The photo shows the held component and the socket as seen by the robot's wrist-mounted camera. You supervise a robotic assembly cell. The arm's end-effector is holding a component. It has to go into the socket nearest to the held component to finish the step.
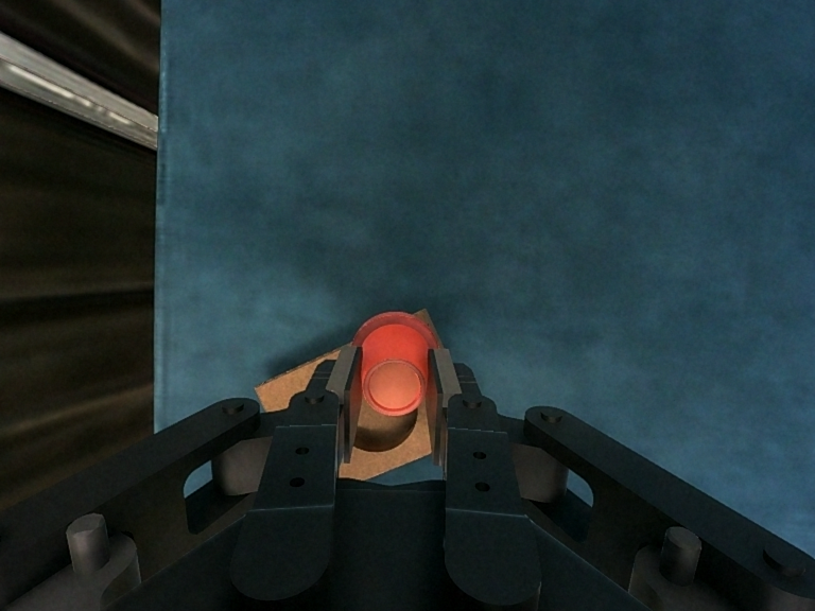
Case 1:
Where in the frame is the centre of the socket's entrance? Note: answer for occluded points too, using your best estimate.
(373, 408)
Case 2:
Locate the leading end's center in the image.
(395, 353)
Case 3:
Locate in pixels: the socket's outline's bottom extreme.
(373, 452)
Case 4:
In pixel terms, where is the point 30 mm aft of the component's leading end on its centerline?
(394, 386)
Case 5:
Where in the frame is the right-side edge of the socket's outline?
(417, 410)
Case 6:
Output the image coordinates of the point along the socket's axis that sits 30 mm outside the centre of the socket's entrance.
(355, 434)
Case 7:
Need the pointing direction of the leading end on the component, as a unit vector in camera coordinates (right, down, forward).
[-0.02, -0.25, 0.97]
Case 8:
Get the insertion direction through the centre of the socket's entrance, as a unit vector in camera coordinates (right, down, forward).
[0.12, -0.07, 0.99]
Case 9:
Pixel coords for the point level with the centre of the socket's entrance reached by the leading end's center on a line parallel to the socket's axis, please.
(397, 350)
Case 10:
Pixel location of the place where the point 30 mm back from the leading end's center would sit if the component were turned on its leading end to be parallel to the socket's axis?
(380, 369)
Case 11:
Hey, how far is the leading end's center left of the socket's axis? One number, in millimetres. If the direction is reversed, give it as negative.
-9.8
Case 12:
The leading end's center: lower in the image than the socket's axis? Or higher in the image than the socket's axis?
higher
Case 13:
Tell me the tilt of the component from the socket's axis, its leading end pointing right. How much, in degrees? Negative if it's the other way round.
-8
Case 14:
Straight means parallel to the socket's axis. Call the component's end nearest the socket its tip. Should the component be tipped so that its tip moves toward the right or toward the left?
Its tip should move toward the right.
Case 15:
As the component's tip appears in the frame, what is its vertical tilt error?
Tip tilted up
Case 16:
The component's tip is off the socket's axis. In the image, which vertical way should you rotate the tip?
Down
